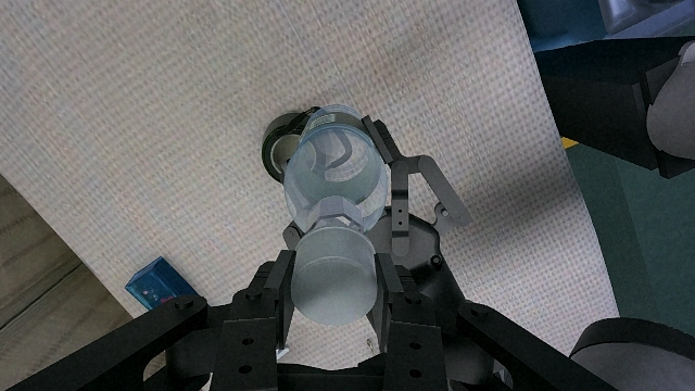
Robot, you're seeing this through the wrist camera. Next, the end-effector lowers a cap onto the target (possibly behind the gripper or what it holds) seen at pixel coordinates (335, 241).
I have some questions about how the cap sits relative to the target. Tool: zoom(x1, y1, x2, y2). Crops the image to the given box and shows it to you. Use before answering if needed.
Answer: zoom(270, 200, 400, 330)
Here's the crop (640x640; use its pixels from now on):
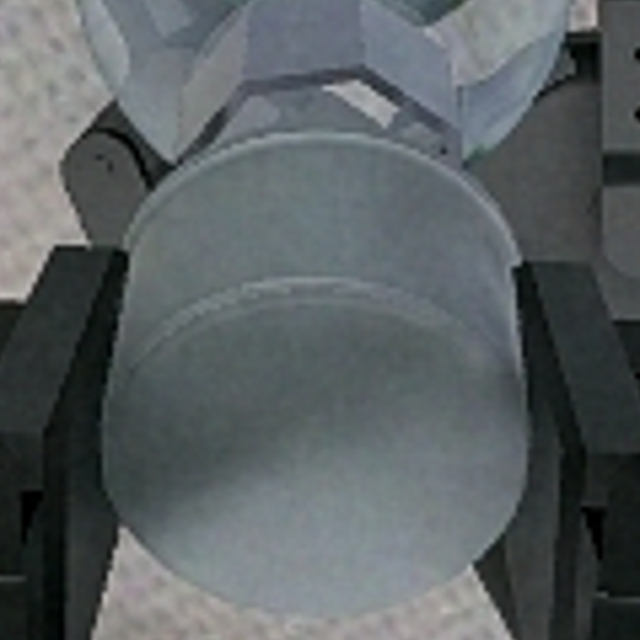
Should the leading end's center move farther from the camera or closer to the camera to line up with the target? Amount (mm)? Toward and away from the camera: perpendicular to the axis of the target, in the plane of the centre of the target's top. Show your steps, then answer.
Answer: Leading end at (321, 291), target at (324, 204)
Gap along the axis ≈ 7.2 mm
Pushed straight on, it lands at (321, 249)
Its miss has a component of 44.7 px farther from the camera
Scale that way ≈ 10.02 px/mm
Offset = 44.7 / 10.02 = 4.5 mm
=> Closer, 4.5 mm
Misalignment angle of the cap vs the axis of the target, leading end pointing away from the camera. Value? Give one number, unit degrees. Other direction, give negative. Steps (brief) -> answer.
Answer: Leading end at (321, 291)
20 mm back along its center line: (315, 450)
If it were straight, that would be at (319, 432)
The difference has a component of 18.5 px farther from the camera
At about 11.22 px/mm, that's 18.5 / 11.22 = 1.6 mm
Its rear end leans asin(1.6 / 20) = 5° that way, so its leading end points closer to the camera
=> -5
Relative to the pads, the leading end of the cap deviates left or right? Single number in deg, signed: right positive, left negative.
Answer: 0
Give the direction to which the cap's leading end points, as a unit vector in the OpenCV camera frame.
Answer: [-0.01, -0.44, 0.90]
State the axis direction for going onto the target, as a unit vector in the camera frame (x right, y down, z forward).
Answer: [-0.02, -0.36, 0.93]
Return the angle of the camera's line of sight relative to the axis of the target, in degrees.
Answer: 28°
